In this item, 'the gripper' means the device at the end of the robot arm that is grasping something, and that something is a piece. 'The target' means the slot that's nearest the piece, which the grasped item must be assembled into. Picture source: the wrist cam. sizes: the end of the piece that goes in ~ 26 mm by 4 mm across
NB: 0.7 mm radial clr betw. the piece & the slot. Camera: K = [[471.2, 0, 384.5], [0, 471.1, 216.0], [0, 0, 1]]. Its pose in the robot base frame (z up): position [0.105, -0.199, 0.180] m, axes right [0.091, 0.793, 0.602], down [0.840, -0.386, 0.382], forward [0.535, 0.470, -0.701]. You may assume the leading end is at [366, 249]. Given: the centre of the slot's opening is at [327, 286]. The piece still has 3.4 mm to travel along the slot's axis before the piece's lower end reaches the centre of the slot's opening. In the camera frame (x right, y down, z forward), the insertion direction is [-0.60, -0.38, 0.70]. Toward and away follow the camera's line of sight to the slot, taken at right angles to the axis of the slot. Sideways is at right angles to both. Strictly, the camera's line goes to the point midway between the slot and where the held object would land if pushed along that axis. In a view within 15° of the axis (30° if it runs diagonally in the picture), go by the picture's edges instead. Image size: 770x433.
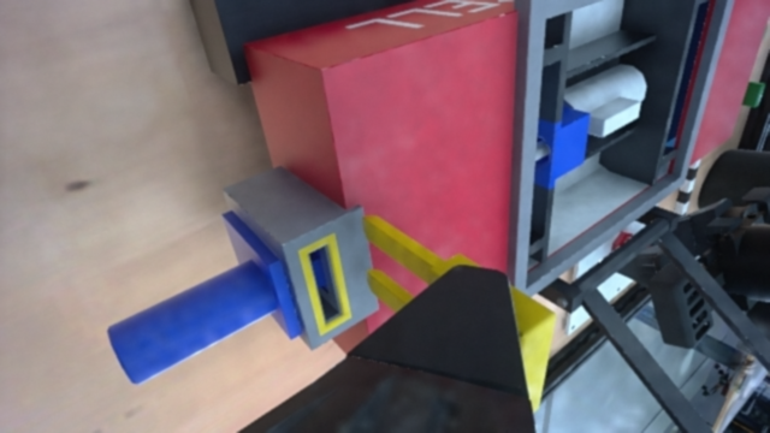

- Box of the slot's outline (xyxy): [308, 244, 343, 325]
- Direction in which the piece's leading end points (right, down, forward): [-0.60, -0.39, 0.70]
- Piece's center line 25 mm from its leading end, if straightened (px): [421, 290]
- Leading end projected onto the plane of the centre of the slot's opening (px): [360, 244]
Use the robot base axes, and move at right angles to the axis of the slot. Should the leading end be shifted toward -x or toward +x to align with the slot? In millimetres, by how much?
9 mm +x
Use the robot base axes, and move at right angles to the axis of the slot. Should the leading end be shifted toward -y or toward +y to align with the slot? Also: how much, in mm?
13 mm -y
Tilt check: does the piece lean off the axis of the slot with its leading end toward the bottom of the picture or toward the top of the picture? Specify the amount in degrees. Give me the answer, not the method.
0.3 deg up
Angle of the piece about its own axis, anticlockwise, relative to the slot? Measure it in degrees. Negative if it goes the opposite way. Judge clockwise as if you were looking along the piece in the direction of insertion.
-4.3
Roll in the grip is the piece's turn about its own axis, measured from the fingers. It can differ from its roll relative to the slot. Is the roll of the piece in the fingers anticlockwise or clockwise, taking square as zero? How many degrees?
5.4 deg clockwise
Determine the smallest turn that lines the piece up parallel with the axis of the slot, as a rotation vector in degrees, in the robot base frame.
[0, 0, 0]
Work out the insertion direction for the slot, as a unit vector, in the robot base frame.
[0.00, 0.00, -1.00]
